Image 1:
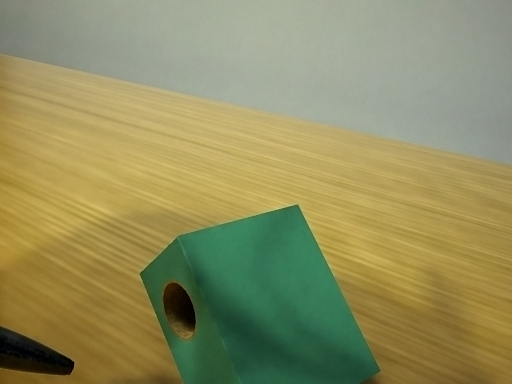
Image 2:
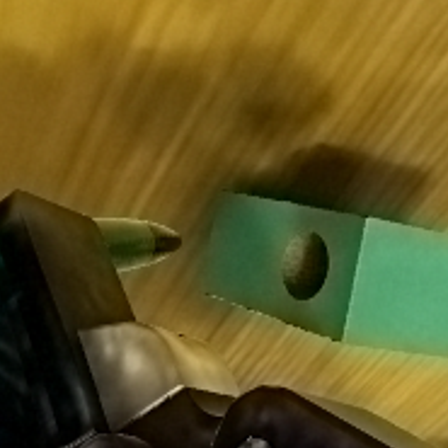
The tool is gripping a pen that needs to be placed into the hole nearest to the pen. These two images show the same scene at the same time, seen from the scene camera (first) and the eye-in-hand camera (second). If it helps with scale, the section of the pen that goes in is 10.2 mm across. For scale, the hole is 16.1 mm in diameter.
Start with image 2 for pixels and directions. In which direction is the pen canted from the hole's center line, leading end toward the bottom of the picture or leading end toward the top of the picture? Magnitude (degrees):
up, 5 deg
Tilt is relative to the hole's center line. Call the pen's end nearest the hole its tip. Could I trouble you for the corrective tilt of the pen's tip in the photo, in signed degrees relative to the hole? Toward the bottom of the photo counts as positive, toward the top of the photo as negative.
+5°
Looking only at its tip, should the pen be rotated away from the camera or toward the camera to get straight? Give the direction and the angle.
Toward the camera, 36°
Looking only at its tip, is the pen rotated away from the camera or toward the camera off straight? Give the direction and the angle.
Away from the camera, 36°
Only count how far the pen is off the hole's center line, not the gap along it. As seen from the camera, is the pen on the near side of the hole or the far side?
far
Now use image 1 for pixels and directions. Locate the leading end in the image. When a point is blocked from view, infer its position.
(73, 369)
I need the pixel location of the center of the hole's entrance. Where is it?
(178, 310)
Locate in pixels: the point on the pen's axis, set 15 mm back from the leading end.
(12, 351)
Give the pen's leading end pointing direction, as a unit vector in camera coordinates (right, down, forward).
[0.82, 0.40, 0.40]
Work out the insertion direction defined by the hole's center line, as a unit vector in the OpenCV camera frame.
[0.75, -0.17, 0.64]
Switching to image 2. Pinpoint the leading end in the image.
(175, 241)
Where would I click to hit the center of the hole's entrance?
(304, 265)
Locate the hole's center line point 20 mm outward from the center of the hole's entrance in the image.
(235, 253)
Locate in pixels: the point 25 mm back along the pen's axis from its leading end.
(127, 244)
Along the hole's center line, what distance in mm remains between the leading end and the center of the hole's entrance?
33.0 mm
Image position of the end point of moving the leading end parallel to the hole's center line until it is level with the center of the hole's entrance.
(291, 262)
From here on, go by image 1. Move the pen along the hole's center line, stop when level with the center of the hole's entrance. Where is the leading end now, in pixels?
(185, 326)
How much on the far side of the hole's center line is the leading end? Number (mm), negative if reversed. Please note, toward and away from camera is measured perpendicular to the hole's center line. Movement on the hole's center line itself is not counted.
-0.7
